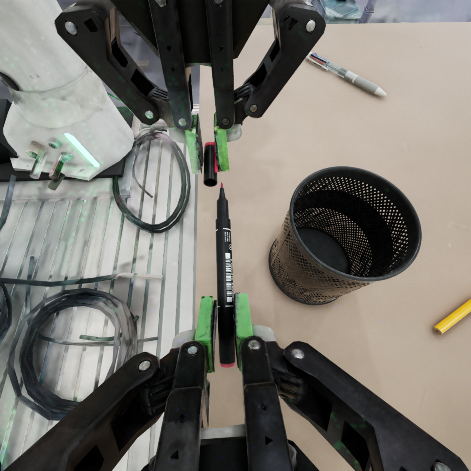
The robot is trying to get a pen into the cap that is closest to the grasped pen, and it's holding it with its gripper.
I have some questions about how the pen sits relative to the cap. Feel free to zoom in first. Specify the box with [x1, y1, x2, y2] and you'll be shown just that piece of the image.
[180, 130, 280, 230]
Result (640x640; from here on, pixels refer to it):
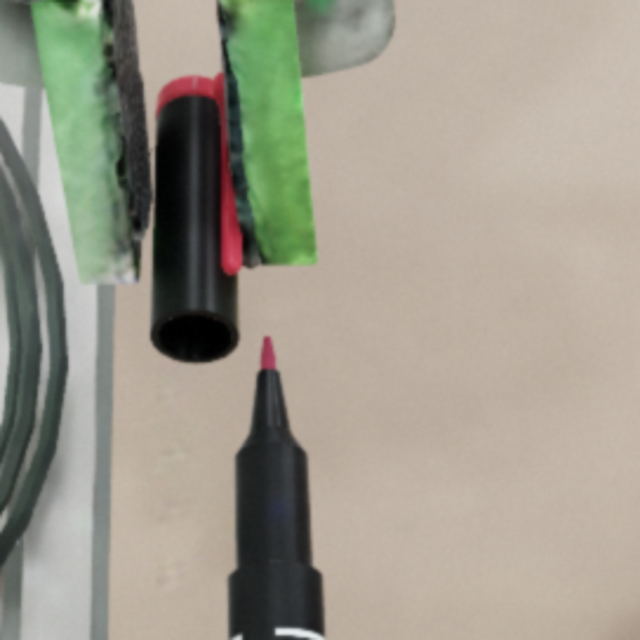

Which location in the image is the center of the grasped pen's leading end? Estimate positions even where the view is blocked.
(267, 336)

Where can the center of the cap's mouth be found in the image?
(194, 337)

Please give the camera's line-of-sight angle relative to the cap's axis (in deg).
53.6

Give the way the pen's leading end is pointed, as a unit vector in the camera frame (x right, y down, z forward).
[-0.05, -0.95, 0.31]

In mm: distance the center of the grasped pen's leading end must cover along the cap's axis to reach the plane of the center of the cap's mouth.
2.9 mm

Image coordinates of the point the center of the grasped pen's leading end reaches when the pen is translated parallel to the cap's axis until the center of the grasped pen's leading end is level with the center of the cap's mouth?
(266, 316)

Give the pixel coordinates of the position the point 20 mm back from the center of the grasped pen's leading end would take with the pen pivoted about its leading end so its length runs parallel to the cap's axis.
(270, 481)

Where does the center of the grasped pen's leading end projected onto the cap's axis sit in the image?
(194, 357)

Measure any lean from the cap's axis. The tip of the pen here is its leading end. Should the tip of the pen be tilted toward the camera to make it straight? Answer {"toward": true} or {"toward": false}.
{"toward": false}

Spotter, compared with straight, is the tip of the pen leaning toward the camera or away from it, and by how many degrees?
Toward the camera, 5.7°

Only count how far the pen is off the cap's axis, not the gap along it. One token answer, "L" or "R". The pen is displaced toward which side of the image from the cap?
R

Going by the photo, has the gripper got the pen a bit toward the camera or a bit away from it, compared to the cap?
A bit toward the camera, 4.2 mm.

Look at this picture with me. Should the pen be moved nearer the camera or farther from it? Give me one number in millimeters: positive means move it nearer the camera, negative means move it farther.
-4.2 mm

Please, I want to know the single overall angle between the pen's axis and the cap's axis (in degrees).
5.7
